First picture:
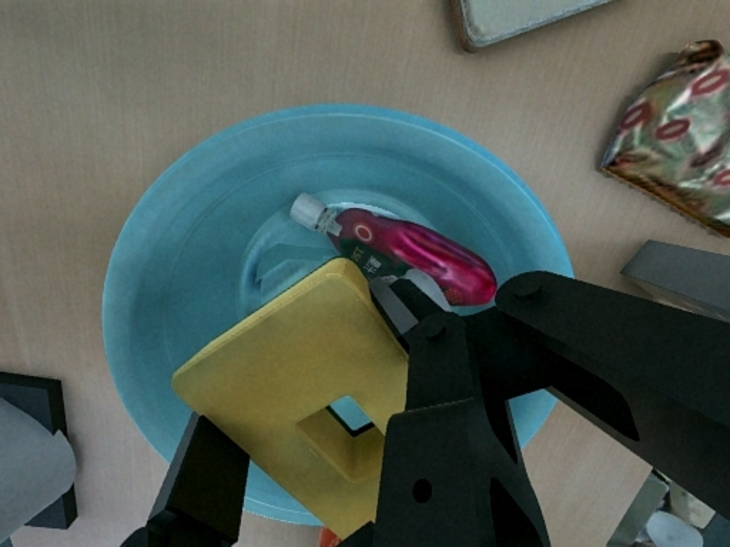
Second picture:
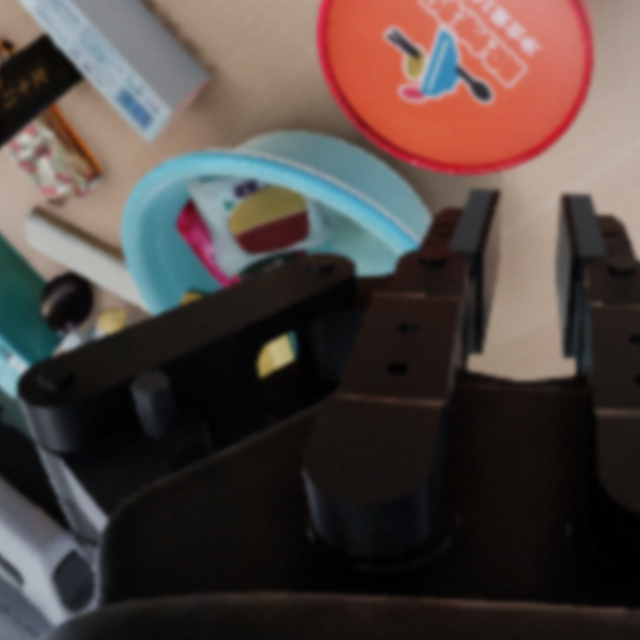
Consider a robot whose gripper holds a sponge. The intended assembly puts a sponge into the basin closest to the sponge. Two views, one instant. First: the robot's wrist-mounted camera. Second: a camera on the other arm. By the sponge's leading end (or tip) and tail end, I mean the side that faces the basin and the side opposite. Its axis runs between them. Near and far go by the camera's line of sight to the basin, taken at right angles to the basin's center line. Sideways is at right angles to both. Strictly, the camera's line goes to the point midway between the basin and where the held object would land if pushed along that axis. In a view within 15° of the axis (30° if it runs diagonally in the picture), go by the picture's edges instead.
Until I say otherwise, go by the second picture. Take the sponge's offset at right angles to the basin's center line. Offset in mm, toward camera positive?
-10 mm
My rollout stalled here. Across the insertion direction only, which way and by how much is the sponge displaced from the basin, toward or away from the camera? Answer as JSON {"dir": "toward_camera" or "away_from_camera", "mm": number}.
{"dir": "away_from_camera", "mm": 10}
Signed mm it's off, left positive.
4 mm
